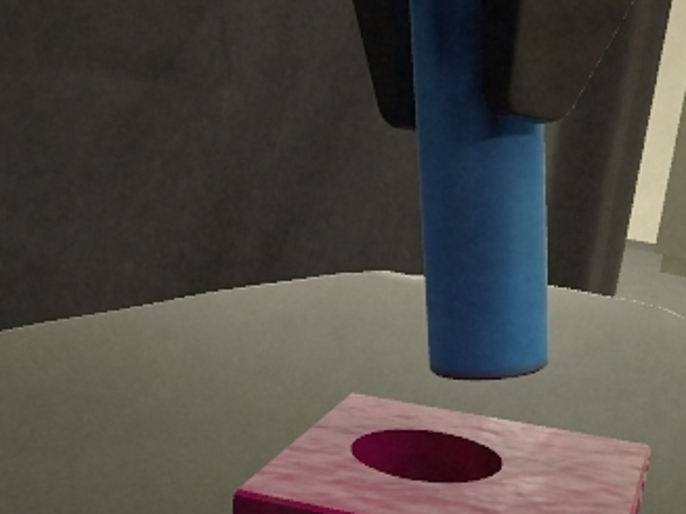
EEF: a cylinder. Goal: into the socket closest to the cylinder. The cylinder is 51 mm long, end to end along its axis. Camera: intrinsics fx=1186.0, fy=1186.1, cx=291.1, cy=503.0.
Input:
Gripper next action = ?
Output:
Swing the cylinder's upper end 10 degrees to the right and 4 degrees toward the viewer, pivoting on its leading end. Shift the cylinder 7 mm to the left and 6 mm toward the viewer. Then slide it straight in.
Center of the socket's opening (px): (426, 454)
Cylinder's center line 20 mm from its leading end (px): (483, 217)
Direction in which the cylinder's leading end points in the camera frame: [0.09, 0.95, 0.29]
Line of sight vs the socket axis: 71 degrees
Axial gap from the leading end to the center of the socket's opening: 11 mm
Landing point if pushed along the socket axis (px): (478, 446)
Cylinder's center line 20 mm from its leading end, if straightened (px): (511, 218)
